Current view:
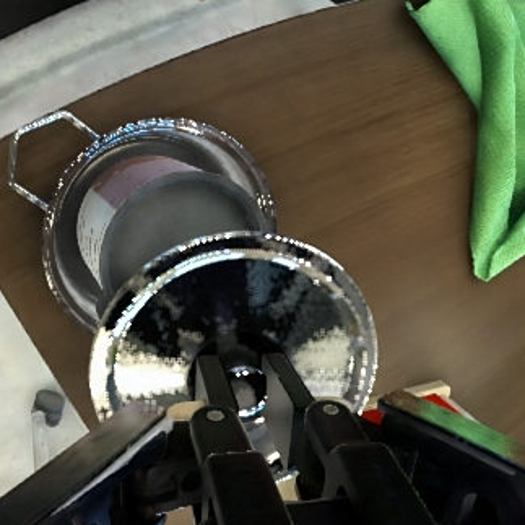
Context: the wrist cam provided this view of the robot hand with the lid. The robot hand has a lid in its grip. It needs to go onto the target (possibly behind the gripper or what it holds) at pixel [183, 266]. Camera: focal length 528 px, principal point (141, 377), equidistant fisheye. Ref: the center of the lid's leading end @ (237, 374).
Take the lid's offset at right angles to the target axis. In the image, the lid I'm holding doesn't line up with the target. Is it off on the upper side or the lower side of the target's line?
lower
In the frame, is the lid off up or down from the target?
down
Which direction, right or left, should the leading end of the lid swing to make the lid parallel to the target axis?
left
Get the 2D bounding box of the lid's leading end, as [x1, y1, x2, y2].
[109, 250, 356, 473]
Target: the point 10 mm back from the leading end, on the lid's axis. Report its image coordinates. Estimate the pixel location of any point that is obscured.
(242, 389)
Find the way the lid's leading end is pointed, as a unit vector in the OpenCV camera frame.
[-0.01, -0.48, 0.88]
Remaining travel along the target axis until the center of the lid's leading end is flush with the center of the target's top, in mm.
31 mm
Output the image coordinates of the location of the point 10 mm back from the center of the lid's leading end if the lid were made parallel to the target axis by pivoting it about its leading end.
(249, 389)
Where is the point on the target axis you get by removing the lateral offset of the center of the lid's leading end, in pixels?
(216, 296)
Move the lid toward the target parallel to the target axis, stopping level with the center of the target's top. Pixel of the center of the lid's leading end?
(204, 335)
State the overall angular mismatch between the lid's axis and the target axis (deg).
14.2
